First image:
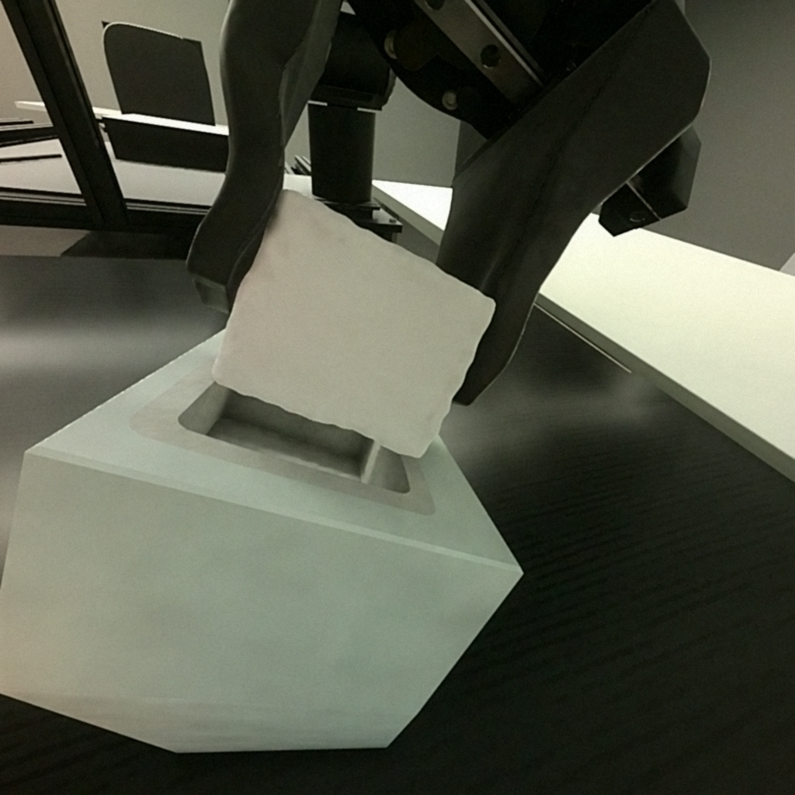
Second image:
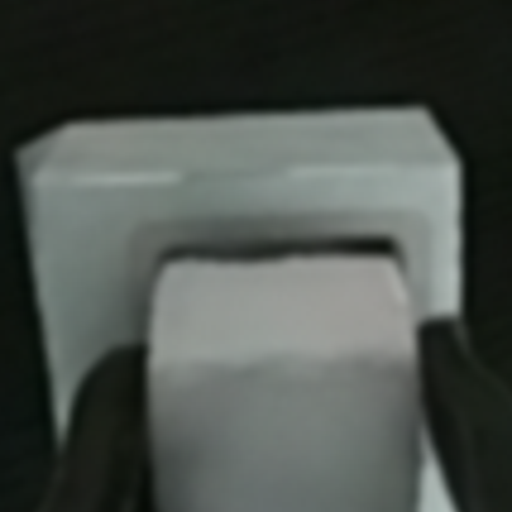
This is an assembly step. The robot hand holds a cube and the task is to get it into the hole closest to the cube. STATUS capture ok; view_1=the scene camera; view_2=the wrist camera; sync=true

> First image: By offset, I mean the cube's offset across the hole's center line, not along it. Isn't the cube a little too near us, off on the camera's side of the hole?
Yes
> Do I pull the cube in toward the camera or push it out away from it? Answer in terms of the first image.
Push it out away from the camera, 1.7 mm.
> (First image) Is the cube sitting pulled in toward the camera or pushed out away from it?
Pulled in toward the camera, 1.7 mm.
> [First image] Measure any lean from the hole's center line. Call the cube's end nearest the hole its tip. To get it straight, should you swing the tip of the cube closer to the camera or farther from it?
farther
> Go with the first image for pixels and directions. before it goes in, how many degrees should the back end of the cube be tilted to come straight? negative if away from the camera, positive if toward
+5°
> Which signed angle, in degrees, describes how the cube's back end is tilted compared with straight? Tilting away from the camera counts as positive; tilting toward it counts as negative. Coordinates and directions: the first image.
+5°
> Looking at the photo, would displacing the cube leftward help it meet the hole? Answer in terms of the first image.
Yes
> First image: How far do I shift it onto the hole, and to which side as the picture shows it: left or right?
1.0 mm to the left
